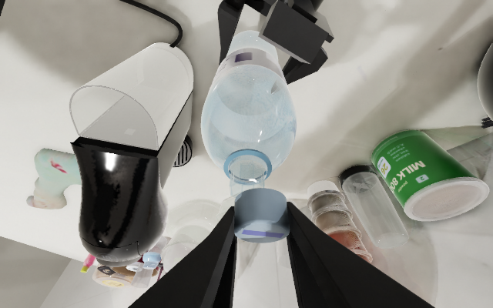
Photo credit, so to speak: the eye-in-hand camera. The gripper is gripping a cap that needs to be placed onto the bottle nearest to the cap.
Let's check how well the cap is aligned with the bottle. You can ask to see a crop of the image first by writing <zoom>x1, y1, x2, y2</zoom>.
<zoom>210, 140, 320, 250</zoom>
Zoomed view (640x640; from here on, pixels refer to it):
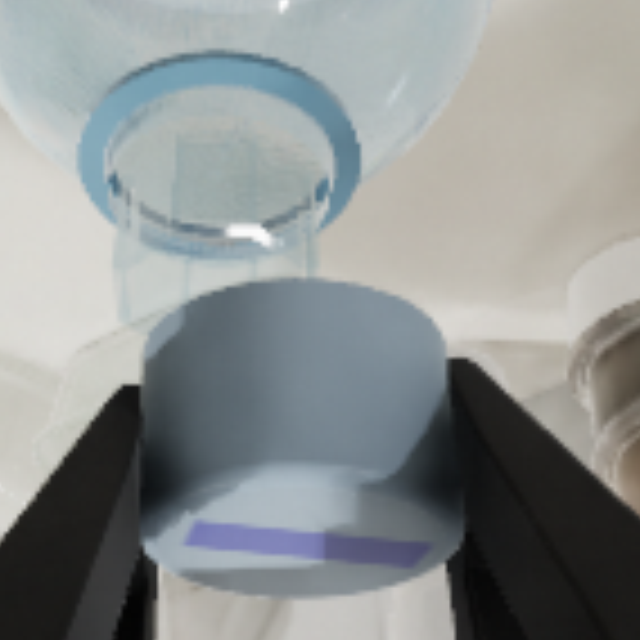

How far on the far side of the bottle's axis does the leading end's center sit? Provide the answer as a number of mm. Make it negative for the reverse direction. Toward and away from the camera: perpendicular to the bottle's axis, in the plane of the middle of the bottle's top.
-3.9

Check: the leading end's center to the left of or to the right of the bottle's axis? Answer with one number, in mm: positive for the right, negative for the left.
7.5

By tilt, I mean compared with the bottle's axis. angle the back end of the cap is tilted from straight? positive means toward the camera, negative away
-6°

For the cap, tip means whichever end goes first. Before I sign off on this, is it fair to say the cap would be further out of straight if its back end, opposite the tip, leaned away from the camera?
Yes

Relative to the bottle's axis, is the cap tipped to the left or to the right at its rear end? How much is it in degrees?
0°
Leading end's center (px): (293, 361)
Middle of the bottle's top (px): (216, 295)
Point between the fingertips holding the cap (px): (293, 422)
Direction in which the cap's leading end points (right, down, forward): [0.01, -0.73, 0.68]
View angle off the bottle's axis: 51°
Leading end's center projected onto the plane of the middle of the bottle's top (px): (289, 271)
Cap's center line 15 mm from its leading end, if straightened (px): (299, 510)
